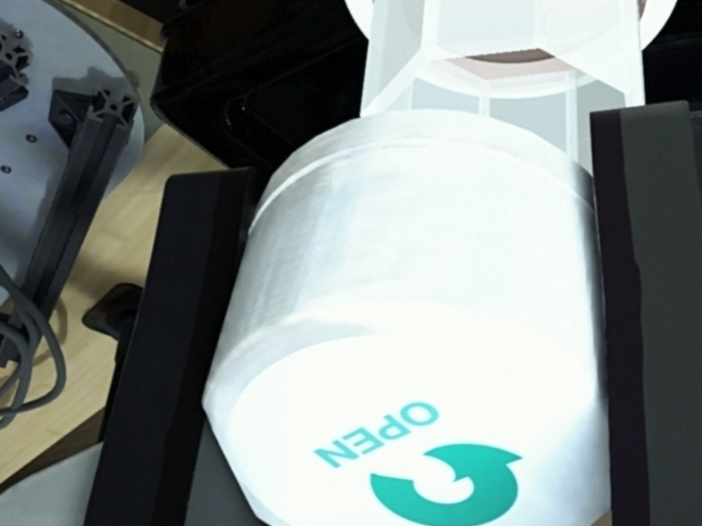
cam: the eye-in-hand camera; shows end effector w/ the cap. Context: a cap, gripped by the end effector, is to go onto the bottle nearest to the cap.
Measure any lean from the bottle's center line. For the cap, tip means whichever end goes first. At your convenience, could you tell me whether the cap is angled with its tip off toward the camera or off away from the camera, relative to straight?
Away
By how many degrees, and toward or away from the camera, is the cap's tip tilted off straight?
14 degrees, away from the camera.
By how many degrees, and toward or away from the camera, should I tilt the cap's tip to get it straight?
14 degrees, toward the camera.
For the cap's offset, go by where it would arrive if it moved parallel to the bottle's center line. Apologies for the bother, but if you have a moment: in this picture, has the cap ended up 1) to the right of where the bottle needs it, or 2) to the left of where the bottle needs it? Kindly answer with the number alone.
2
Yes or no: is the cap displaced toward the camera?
No
